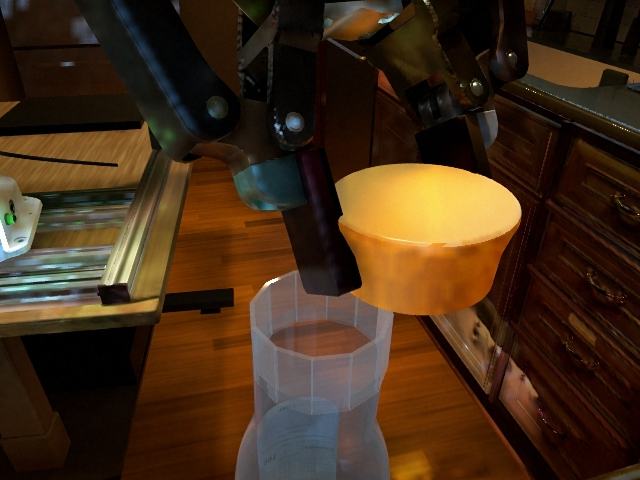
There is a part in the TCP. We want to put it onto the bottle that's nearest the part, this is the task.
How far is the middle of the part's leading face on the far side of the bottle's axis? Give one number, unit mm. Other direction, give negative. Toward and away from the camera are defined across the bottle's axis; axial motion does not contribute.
14.1
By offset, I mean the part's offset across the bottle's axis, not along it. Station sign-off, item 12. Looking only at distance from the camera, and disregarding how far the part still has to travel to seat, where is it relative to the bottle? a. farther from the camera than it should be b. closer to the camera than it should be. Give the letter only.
a
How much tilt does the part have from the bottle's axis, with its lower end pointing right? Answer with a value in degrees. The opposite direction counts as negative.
2.2
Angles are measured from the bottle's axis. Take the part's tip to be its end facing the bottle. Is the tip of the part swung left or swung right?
It's swung right.
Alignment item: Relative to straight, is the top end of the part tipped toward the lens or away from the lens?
The top end is tipped 1.9° away from the lens.
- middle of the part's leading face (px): (413, 269)
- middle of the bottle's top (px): (320, 307)
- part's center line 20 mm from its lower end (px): (418, 208)
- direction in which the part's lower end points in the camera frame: [0.02, 0.87, 0.49]
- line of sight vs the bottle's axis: 50.9°
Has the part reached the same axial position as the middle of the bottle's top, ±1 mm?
no
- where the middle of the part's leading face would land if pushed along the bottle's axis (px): (411, 286)
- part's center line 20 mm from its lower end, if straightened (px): (420, 209)
